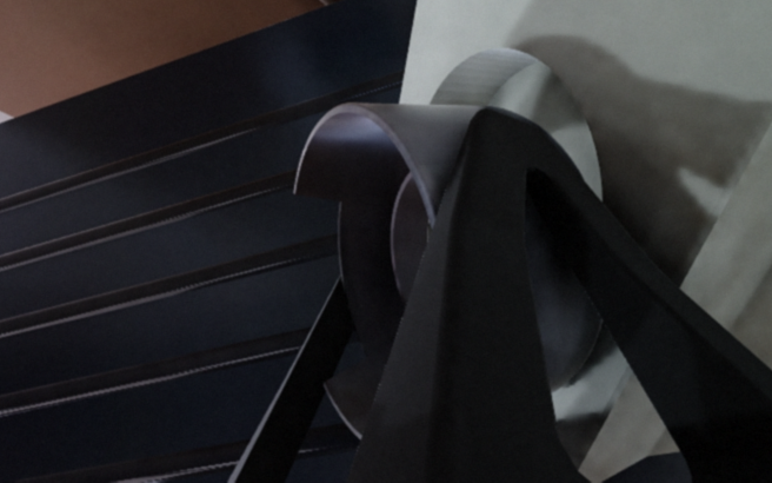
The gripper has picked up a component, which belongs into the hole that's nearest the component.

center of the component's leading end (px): (480, 250)
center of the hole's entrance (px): (481, 196)
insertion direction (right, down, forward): [0.87, -0.06, 0.50]
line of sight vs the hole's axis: 52.1°
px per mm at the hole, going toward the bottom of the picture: 3.8
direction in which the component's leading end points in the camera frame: [0.83, -0.07, 0.56]
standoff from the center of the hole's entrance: 4 mm
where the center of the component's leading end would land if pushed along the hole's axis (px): (492, 249)
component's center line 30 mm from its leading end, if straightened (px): (371, 266)
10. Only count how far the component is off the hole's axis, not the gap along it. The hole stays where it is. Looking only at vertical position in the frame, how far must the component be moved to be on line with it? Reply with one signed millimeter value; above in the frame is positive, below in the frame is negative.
+14 mm
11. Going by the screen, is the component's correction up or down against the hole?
The correction is up on the screen.
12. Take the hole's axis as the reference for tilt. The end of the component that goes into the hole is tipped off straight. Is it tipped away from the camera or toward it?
away
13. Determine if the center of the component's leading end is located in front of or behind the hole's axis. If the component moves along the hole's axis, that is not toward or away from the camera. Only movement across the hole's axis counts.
in front
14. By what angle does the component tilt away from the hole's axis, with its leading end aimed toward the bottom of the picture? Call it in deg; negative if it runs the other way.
-1.0
